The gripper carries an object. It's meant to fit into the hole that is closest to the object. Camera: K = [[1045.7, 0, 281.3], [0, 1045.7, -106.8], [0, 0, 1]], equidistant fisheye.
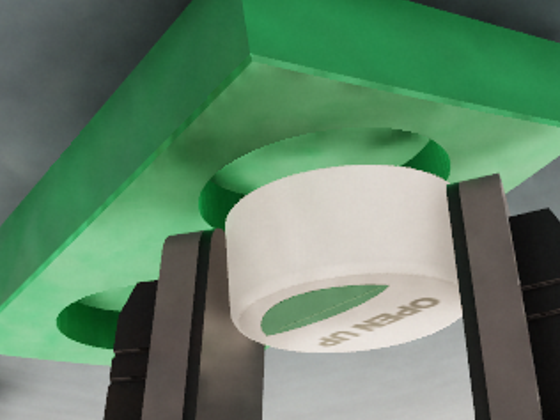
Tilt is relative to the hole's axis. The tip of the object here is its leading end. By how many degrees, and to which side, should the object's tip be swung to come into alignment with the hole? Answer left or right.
5 degrees, left

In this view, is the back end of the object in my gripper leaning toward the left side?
Yes

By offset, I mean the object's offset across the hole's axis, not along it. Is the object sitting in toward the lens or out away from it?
in

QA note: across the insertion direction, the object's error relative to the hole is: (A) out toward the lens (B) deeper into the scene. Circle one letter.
A

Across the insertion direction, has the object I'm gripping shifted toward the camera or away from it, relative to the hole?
It has shifted toward the camera.

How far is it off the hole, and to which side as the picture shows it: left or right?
1.8 mm to the right

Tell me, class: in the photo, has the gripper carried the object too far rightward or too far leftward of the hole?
It has carried it too far rightward.

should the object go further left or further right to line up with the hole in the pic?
further left
